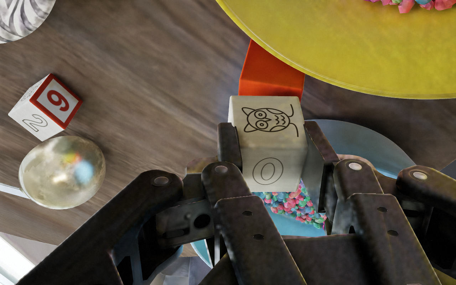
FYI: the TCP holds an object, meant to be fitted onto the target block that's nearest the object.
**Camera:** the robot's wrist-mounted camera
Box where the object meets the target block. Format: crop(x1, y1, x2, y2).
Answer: crop(200, 40, 360, 200)
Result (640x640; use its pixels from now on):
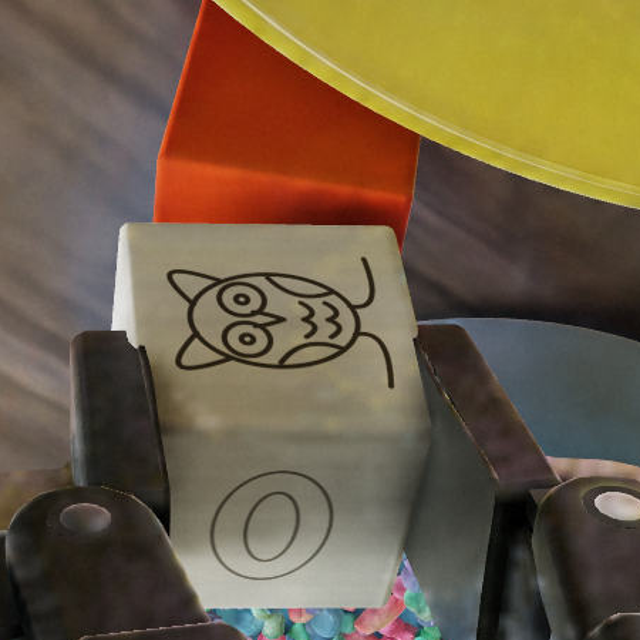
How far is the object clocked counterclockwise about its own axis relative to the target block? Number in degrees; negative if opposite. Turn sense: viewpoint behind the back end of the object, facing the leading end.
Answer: -1
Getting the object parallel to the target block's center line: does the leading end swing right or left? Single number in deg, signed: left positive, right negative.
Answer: -14
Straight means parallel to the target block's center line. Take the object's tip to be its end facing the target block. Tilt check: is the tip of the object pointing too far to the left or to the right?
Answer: left
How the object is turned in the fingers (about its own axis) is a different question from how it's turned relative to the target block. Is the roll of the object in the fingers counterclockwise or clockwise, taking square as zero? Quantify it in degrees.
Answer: 1° clockwise
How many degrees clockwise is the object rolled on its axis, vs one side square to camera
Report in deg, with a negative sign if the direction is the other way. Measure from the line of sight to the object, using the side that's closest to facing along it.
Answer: +12
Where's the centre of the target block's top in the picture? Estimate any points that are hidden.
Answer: [270, 274]
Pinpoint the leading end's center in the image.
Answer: [242, 318]
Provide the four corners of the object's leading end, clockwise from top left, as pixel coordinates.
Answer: [119, 218], [395, 221], [349, 407], [104, 406]
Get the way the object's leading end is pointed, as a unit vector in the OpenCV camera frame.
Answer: [-0.05, -0.75, 0.66]
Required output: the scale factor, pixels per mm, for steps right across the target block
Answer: 8.6
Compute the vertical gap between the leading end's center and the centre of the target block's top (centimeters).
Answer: 0.8
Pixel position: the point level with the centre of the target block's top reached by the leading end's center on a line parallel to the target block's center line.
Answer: [251, 271]
